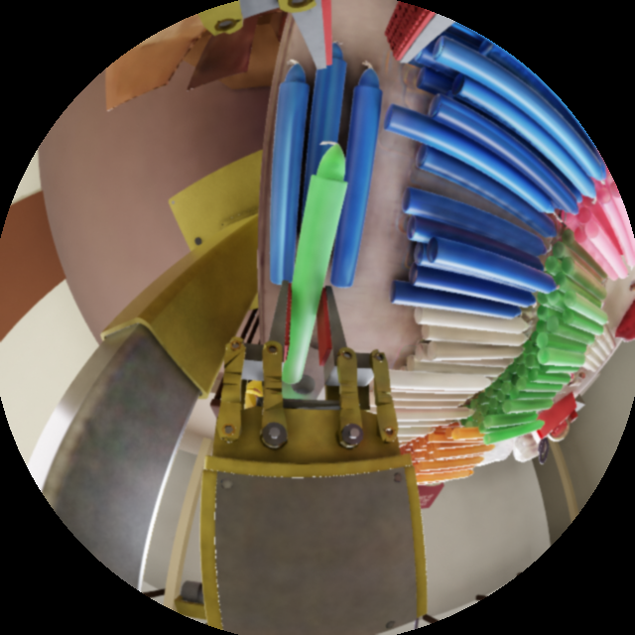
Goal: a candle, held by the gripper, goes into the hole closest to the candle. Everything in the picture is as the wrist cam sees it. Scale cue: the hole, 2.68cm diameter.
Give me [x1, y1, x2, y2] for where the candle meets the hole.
[240, 310, 350, 420]
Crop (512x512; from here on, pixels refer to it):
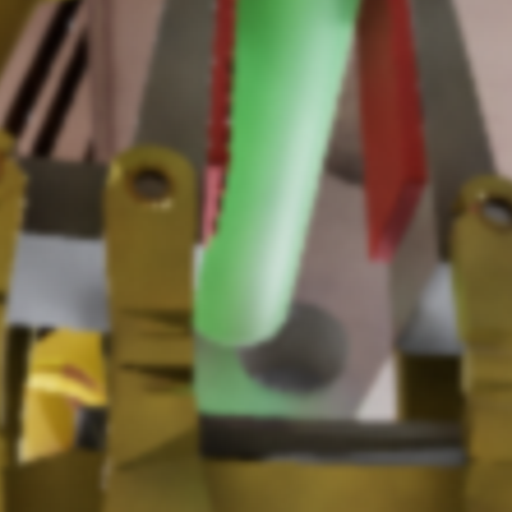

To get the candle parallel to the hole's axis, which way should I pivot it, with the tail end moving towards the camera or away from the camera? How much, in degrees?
1° towards

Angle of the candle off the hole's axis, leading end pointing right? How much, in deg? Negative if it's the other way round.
-5

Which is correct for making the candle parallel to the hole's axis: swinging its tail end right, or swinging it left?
Left

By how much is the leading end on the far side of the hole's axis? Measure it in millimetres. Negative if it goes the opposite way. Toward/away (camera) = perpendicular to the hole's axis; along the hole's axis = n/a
-2
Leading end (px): [234, 306]
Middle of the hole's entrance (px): [293, 346]
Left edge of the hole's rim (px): [235, 342]
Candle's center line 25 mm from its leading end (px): [248, 230]
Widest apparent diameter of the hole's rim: 116 px
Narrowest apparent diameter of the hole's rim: 92 px
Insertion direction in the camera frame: [-0.10, 0.79, 0.60]
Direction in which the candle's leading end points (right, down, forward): [-0.19, 0.80, 0.57]
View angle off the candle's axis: 39°
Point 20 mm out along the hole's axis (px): [297, 293]
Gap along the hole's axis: 16 mm
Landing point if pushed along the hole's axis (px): [233, 348]
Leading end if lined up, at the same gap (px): [296, 304]
